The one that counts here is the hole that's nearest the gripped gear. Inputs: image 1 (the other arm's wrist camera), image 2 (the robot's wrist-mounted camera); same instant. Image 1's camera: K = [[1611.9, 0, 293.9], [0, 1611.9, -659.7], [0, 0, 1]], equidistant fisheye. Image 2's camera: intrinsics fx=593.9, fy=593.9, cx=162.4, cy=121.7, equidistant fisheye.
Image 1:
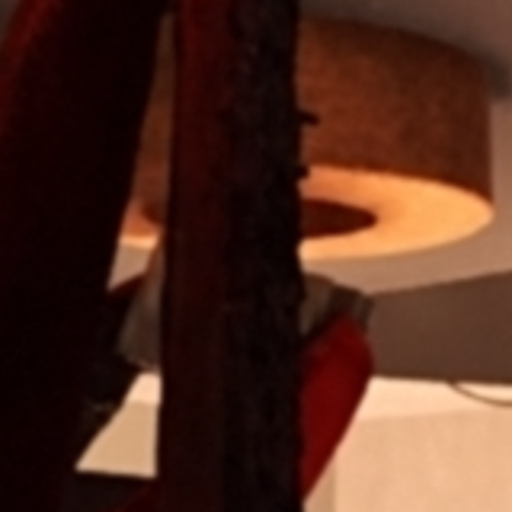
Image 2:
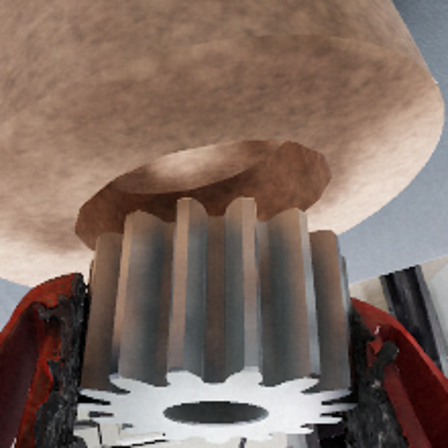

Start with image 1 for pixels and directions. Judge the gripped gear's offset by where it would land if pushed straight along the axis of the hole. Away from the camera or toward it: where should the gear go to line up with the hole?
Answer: Toward it

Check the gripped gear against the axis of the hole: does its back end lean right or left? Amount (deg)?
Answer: Left, 17 deg

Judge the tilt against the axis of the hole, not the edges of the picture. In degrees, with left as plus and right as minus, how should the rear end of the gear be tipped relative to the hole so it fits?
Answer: -17°

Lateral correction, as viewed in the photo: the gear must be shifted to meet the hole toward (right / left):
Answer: Left

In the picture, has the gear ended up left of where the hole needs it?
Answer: No

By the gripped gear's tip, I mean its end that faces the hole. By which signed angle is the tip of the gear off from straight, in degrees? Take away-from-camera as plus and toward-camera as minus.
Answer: -3°

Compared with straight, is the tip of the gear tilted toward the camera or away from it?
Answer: The tip is tilted 3° toward the camera.
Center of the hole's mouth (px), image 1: (259, 218)
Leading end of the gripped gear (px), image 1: (267, 269)
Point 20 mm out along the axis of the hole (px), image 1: (255, 320)
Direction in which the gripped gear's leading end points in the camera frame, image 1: [0.31, -0.73, 0.61]
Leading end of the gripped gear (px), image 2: (217, 267)
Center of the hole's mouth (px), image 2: (205, 210)
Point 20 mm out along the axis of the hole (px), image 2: (233, 322)
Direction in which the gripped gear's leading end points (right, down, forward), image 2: [0.06, -0.73, 0.68]
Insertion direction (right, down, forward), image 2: [-0.19, -0.82, 0.54]
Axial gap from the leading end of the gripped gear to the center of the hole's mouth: 10 mm
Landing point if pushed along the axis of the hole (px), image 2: (205, 216)
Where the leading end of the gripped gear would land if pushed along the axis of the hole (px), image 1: (268, 220)
